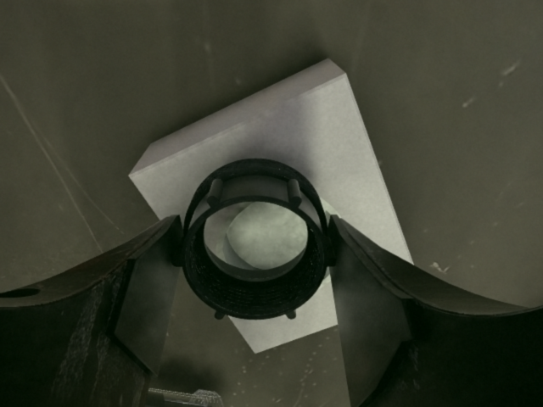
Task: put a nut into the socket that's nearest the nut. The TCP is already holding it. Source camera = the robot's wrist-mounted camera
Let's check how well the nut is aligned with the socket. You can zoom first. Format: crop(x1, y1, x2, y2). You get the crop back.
crop(110, 70, 430, 390)
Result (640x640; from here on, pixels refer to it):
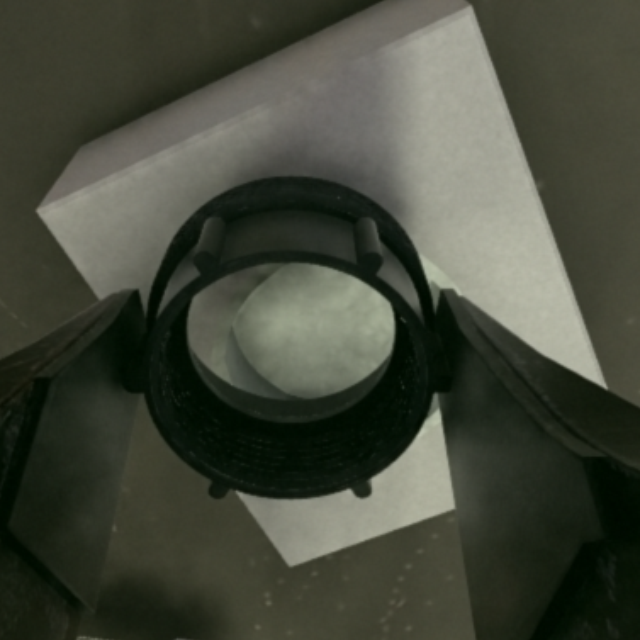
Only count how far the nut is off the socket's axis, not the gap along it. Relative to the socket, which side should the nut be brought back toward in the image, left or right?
Right
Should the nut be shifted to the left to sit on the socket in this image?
No
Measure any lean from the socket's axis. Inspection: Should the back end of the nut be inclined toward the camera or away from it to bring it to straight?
The back end should be inclined 4° away from the camera.
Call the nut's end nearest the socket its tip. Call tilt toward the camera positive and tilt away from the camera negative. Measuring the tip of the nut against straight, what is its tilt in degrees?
-4°
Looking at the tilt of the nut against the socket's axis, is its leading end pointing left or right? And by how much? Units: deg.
1° right
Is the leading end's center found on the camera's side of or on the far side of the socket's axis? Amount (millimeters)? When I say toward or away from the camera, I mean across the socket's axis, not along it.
25.5 mm to the camera's side
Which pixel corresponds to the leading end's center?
(294, 302)
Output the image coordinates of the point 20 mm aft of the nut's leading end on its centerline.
(292, 350)
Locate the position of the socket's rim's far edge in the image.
(350, 450)
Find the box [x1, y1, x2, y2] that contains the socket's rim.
[224, 252, 466, 448]
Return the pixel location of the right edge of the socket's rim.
(466, 349)
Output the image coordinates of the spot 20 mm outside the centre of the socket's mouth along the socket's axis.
(351, 409)
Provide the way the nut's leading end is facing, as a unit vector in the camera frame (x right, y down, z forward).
[-0.02, -0.41, 0.91]
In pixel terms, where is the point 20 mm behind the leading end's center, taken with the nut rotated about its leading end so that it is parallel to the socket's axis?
(294, 356)
